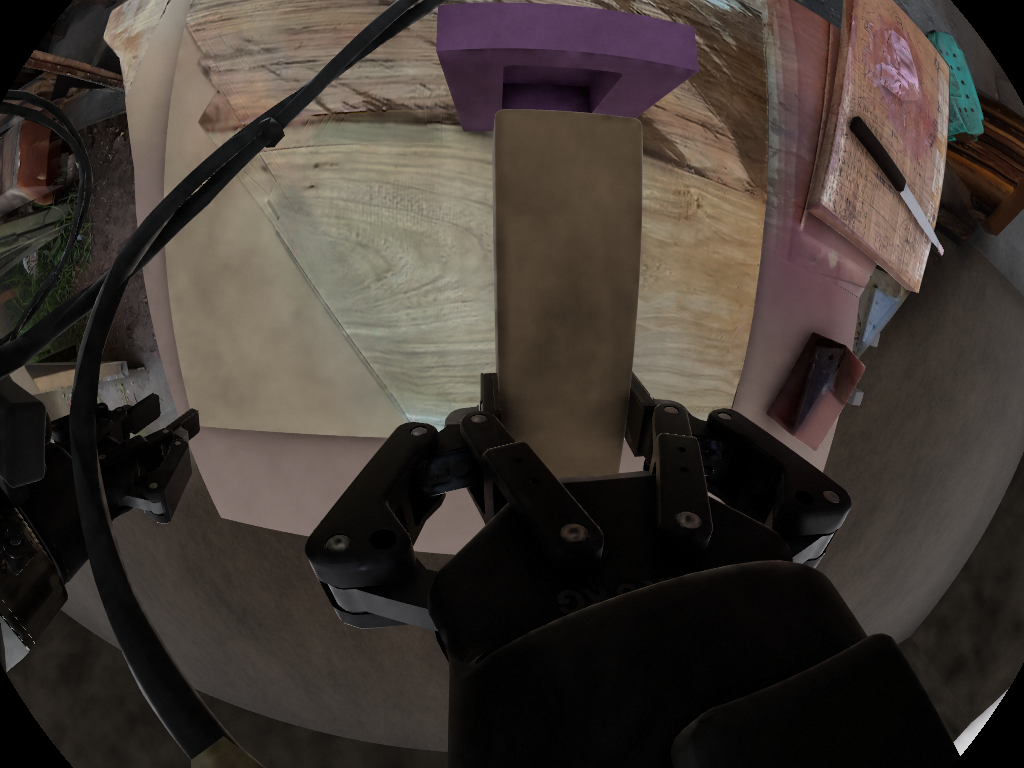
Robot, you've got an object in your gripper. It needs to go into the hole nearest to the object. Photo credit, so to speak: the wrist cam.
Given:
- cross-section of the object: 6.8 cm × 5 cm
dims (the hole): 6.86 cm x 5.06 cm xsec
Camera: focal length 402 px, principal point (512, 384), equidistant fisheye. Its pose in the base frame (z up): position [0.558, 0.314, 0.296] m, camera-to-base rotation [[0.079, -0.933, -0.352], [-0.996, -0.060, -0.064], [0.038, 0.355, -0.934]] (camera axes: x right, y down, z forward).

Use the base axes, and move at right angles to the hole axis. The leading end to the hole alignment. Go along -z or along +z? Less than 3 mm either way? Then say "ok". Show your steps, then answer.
Move right ≈ -0.2 mm, along [0.09, -0.99, 0.14]
Move farther from the camera ≈ 34.3 mm, along [0.01, -0.14, -0.99]
z: -0.2 × 0.14 + 34.3 × -0.99 = -34.0 mm
Answer: -z
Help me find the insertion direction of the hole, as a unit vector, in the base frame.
[1.00, 0.09, 0.00]
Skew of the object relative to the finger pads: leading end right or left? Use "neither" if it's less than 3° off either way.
neither
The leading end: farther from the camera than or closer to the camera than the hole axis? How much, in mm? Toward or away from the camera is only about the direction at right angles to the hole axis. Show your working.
Leading end at (555, 131), hole at (554, 93)
Gap along the axis ≈ 30.6 mm
Pushed straight in, it lands at (554, 66)
Its miss has a component of 26.3 px closer to the camera
Scale that way ≈ 0.77 px/mm
Offset = 26.3 / 0.77 = 34.2 mm
Answer: 34.2 mm closer
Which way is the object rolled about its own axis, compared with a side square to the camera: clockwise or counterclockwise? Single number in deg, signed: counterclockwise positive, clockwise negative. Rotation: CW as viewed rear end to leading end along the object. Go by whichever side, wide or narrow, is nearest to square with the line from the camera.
-9
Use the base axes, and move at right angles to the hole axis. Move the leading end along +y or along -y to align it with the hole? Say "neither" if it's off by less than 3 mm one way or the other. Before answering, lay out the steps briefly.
Move right ≈ -0.2 mm, along [0.09, -0.99, 0.14]
Move farther from the camera ≈ 34.3 mm, along [0.01, -0.14, -0.99]
y: -0.2 × -0.99 + 34.3 × -0.14 = -4.6 mm
Answer: -y
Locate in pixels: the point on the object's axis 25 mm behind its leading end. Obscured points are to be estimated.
(555, 190)
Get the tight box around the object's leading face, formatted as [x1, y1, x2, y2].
[493, 107, 642, 150]
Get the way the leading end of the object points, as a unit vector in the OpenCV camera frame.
[-0.01, -0.93, -0.38]
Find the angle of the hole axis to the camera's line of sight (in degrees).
69
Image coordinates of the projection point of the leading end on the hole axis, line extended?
(555, 149)
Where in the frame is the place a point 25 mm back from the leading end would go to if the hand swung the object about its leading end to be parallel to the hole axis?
(555, 189)
